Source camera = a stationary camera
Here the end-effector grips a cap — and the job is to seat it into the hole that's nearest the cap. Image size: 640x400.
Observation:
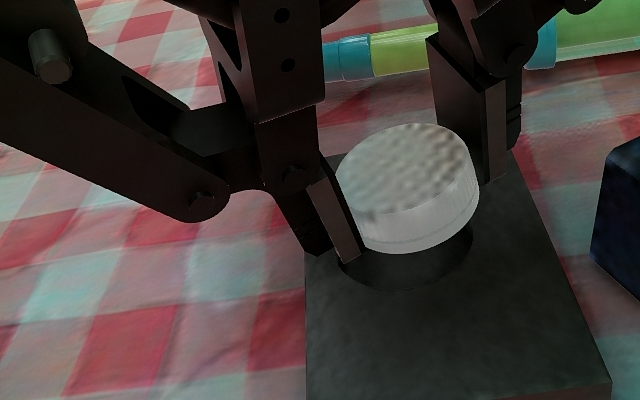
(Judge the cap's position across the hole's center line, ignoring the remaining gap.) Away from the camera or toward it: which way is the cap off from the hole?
toward
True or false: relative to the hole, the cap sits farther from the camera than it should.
False
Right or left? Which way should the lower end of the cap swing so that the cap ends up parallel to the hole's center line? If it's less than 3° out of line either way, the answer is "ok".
Left
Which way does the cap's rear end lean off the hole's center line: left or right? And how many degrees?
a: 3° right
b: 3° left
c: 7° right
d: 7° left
d
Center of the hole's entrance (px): (401, 235)
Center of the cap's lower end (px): (411, 202)
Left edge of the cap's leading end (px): (347, 220)
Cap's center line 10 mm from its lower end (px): (401, 175)
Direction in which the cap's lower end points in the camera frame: [0.34, 0.70, 0.63]
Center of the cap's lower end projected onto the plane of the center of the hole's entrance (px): (418, 241)
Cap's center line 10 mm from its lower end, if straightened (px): (406, 173)
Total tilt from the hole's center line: 7°
